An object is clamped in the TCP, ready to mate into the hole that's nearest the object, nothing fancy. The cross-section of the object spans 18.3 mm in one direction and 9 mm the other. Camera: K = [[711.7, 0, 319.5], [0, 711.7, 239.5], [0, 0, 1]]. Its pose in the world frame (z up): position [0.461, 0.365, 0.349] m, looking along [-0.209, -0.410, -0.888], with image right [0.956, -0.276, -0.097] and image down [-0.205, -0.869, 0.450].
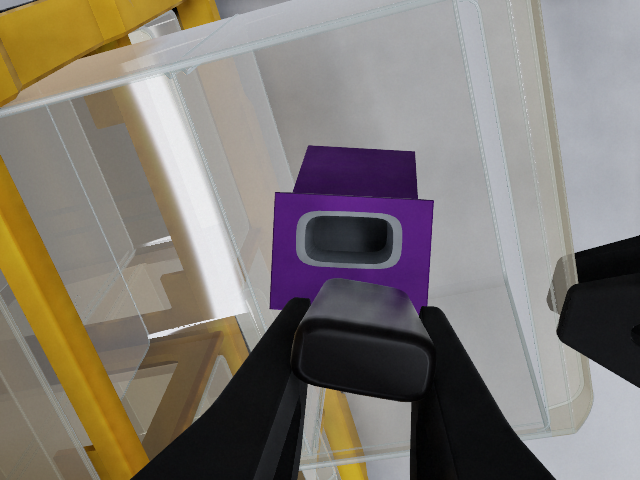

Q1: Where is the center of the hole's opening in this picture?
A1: [348, 239]
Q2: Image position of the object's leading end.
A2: [364, 303]
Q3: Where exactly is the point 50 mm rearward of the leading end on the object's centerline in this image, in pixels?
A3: [363, 349]
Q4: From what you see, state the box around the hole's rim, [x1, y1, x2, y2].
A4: [304, 215, 393, 263]
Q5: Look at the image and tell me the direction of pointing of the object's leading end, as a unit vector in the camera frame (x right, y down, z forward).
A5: [0.06, -0.04, 1.00]
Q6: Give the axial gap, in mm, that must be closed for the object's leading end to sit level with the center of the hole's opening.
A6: Unclear when looking along the axis: roughly 0 to 17 mm. A side view would settle it.
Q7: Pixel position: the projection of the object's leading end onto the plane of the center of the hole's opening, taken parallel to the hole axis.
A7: [363, 293]
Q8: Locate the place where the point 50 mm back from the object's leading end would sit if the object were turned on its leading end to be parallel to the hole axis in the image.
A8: [367, 359]
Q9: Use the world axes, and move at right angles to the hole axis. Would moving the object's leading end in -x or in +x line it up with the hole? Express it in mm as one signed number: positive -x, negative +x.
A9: 1
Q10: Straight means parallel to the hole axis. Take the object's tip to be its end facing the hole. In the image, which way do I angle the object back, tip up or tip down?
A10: Tip up
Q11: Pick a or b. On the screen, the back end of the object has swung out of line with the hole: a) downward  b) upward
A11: b
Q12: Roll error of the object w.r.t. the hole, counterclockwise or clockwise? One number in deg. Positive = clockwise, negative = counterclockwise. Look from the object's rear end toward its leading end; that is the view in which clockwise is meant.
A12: 7.4
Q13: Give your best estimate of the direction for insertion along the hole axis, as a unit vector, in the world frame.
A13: [-0.14, -0.37, -0.92]
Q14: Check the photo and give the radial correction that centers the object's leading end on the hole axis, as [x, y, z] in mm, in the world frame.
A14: [-0.6, 11.7, -4.6]
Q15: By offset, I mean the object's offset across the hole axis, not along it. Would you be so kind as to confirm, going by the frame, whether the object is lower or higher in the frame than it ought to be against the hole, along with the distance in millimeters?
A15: Lower, 12 mm
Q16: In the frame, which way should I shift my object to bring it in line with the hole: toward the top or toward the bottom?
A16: top
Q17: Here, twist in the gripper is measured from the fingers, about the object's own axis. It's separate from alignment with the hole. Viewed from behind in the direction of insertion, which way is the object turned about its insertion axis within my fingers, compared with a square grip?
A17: Clockwise
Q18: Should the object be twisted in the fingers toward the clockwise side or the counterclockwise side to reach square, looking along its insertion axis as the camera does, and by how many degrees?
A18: the counterclockwise side, 6.8 degrees
